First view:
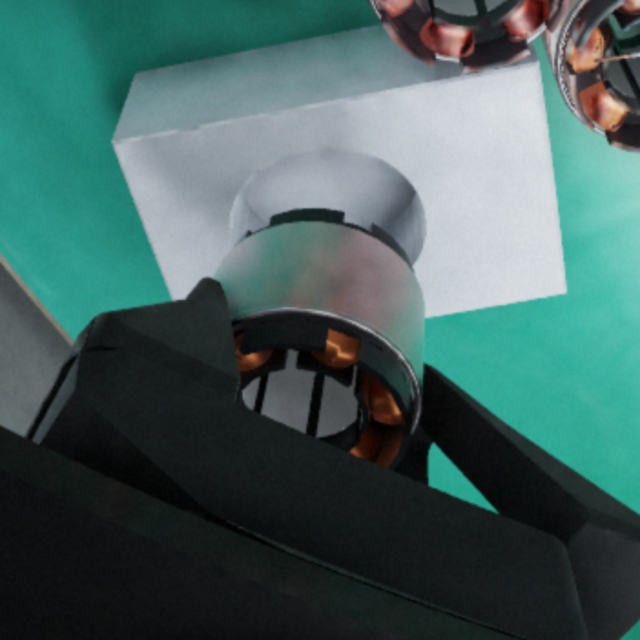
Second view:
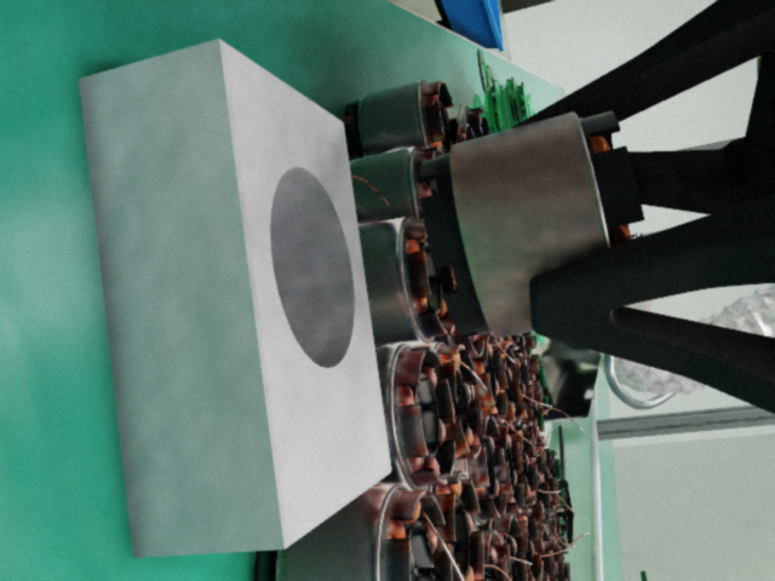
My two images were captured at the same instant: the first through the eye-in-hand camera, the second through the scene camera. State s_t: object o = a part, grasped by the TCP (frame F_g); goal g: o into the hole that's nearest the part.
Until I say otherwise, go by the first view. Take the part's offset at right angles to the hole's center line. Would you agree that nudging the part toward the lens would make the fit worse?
Yes
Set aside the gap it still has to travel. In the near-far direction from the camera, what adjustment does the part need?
Move it farther from the camera.
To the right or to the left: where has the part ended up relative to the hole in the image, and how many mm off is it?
To the left, 1.3 mm
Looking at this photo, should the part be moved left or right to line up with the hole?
It should be moved right.
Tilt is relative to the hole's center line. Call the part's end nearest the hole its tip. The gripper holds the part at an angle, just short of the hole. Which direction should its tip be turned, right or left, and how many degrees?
Left, 4 degrees
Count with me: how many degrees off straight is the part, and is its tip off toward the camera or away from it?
2 degrees, away from the camera.
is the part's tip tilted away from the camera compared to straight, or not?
yes
